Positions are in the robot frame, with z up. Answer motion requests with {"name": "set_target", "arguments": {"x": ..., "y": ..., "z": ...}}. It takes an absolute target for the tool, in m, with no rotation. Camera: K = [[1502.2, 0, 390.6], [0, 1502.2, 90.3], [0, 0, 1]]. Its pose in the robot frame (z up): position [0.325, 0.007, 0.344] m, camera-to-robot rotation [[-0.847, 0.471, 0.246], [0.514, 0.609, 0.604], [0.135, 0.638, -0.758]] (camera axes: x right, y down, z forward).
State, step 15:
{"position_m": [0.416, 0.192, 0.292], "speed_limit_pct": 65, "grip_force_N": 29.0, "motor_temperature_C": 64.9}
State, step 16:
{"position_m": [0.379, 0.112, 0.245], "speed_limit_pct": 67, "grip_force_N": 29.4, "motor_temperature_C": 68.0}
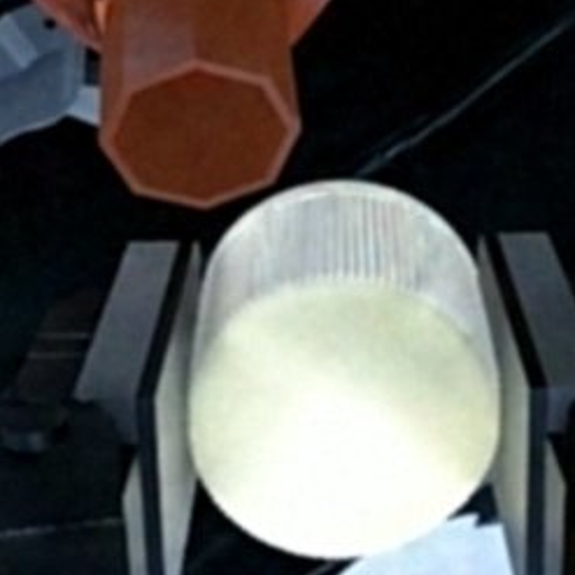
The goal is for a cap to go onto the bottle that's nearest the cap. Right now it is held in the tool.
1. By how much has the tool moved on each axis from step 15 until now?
[-0.037, -0.080, -0.047]
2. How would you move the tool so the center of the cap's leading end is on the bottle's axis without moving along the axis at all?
{"name": "set_target", "arguments": {"x": 0.391, "y": 0.104, "z": 0.245}}
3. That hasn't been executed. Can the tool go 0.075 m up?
{"name": "set_target", "arguments": {"x": 0.379, "y": 0.112, "z": 0.320}}
